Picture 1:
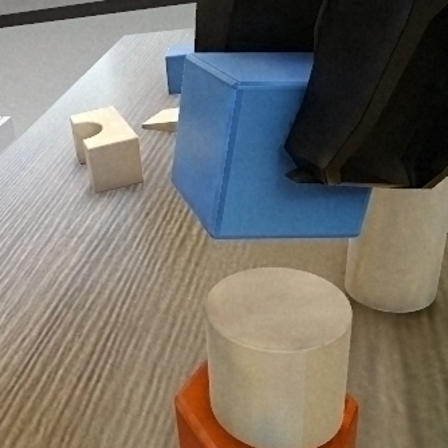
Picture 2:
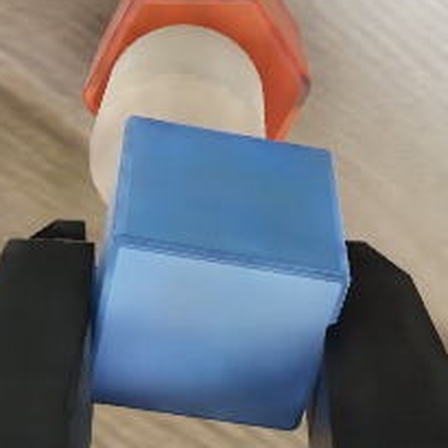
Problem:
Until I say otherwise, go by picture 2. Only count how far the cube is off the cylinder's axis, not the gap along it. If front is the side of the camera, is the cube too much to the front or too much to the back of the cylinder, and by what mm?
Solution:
Too much to the front, 1 mm.

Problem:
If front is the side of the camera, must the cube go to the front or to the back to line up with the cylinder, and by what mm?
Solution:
To the back, 1 mm.

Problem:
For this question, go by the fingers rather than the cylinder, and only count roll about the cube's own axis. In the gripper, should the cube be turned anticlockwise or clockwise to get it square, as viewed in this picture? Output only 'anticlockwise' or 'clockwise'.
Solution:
anticlockwise

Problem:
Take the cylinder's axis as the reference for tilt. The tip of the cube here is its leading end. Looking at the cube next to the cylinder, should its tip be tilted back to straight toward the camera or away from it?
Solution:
Its tip should be tilted back away from the camera.

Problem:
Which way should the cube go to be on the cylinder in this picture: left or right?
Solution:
left

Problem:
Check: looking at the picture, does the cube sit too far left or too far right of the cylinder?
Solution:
Too far right

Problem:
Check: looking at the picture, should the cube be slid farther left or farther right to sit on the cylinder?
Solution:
Farther left
